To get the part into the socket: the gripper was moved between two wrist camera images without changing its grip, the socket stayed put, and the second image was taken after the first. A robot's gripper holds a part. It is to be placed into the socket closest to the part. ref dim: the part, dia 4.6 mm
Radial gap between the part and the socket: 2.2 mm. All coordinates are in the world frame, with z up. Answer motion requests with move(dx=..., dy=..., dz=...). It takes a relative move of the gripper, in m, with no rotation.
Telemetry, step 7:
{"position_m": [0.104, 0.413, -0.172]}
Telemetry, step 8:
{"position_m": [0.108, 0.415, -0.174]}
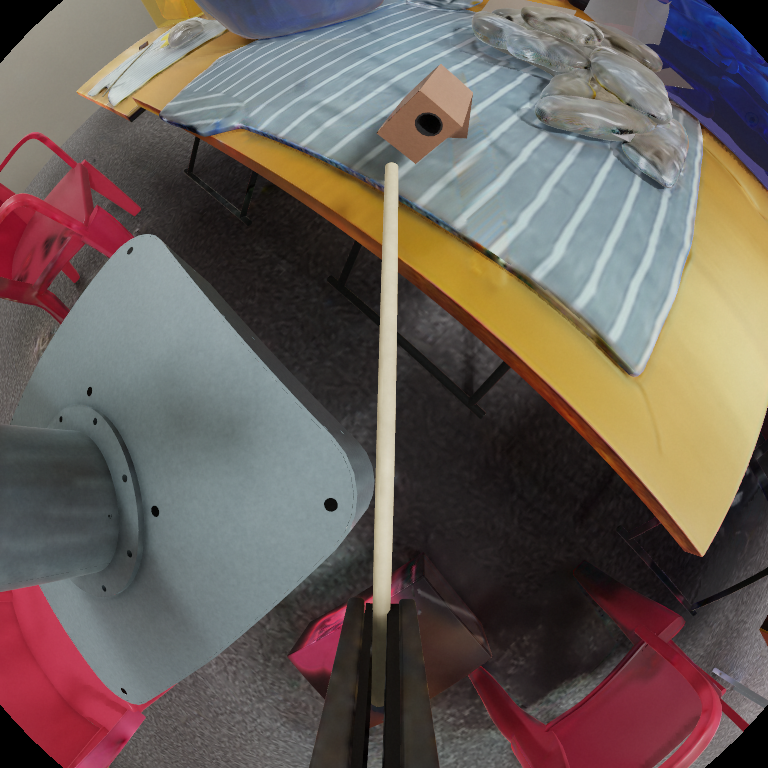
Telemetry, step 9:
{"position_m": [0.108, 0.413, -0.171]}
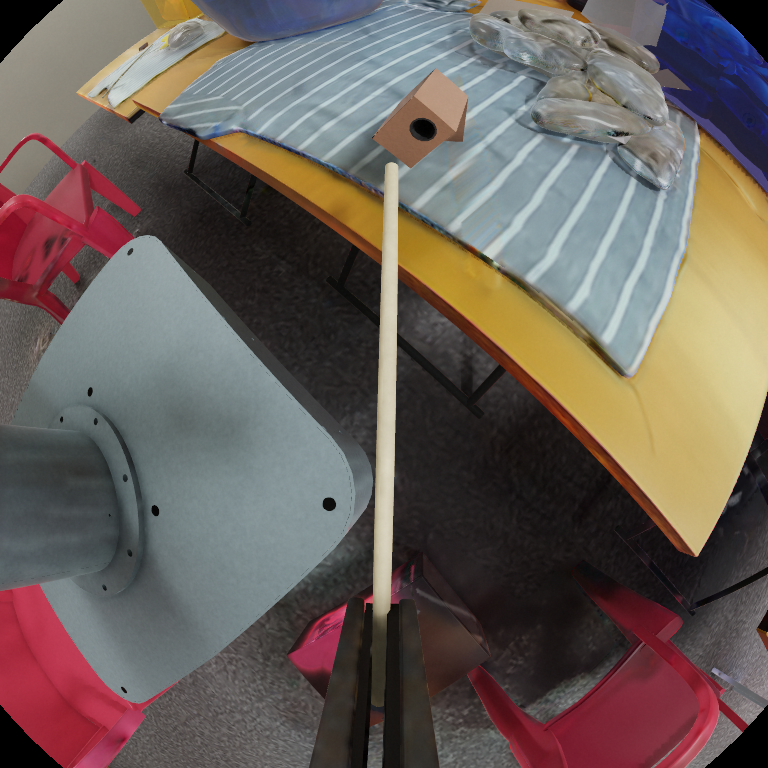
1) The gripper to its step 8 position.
move(dx=0.000, dy=0.002, dz=-0.003)
